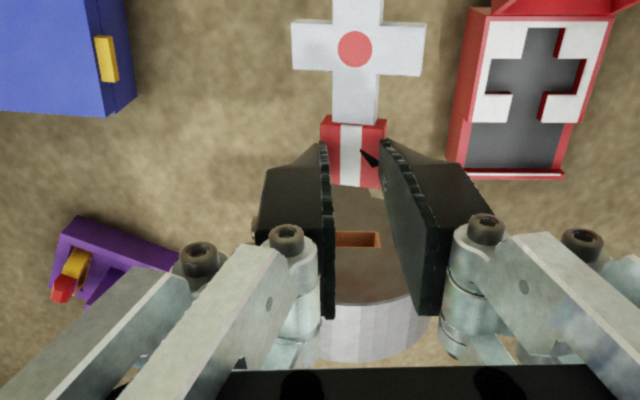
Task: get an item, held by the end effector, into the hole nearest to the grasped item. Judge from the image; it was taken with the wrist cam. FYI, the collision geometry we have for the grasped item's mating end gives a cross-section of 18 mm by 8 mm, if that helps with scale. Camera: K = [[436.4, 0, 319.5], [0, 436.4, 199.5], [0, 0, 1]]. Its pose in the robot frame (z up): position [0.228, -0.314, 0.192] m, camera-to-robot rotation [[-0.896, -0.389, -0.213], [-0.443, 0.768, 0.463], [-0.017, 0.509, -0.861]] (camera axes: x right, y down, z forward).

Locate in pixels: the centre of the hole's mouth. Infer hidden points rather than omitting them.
(349, 239)
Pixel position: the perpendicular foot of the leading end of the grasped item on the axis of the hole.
(352, 168)
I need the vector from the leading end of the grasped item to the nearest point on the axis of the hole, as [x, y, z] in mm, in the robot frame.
[-0.4, -0.2, -7.5]
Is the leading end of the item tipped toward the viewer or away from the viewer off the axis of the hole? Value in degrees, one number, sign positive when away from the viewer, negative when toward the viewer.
1.1
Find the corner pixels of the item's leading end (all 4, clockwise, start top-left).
(326, 170), (383, 177), (379, 189), (320, 182)
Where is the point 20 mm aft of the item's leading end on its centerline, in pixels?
(354, 117)
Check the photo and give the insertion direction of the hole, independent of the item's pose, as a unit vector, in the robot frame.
[-0.44, 0.90, 0.00]
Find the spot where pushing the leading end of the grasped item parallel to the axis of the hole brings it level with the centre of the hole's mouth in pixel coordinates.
(349, 252)
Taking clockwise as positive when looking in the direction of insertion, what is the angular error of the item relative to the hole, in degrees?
13.5°
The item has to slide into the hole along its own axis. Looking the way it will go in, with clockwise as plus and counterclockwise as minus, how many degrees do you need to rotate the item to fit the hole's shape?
-13.5°
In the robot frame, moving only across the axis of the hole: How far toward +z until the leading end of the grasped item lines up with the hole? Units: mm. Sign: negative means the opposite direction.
-8
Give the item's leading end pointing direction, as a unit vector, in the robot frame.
[-0.45, 0.89, -0.02]
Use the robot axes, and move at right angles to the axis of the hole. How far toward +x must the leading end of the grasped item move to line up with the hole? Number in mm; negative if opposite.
0
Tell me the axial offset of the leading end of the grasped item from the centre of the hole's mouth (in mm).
28 mm
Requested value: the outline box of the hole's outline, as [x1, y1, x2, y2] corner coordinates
[322, 231, 377, 247]
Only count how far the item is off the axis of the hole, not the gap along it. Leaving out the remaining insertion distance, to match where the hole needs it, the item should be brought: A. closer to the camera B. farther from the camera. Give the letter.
B
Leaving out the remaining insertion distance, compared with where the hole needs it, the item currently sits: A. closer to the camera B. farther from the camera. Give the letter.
A
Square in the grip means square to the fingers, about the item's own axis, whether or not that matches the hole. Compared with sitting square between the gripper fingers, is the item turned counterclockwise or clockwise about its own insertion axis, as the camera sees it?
Clockwise
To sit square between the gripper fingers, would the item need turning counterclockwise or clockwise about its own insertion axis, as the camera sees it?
Counterclockwise
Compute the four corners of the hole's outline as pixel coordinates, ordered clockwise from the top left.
(323, 231), (375, 232), (377, 247), (322, 246)
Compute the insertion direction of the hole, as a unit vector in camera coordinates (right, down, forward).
[0.00, 0.86, 0.51]
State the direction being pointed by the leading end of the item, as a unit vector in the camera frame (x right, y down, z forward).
[0.01, 0.85, 0.52]
